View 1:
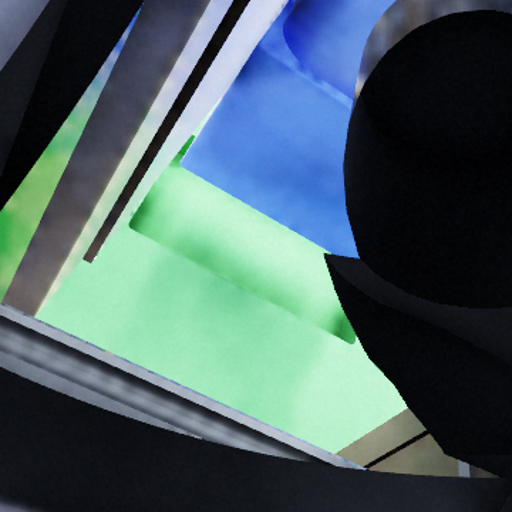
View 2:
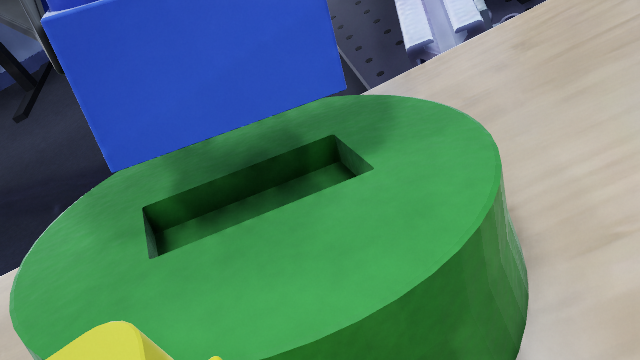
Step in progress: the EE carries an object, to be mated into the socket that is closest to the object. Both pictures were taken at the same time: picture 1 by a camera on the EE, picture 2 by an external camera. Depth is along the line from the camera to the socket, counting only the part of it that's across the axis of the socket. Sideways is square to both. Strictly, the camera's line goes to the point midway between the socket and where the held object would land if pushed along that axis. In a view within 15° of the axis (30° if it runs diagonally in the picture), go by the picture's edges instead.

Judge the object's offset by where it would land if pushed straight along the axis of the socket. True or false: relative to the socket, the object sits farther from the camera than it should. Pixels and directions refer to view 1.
True

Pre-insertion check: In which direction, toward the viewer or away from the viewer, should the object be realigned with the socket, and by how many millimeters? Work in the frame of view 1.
Toward the viewer, 2 mm

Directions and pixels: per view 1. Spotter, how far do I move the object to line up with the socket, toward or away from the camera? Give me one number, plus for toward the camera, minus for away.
+2 mm
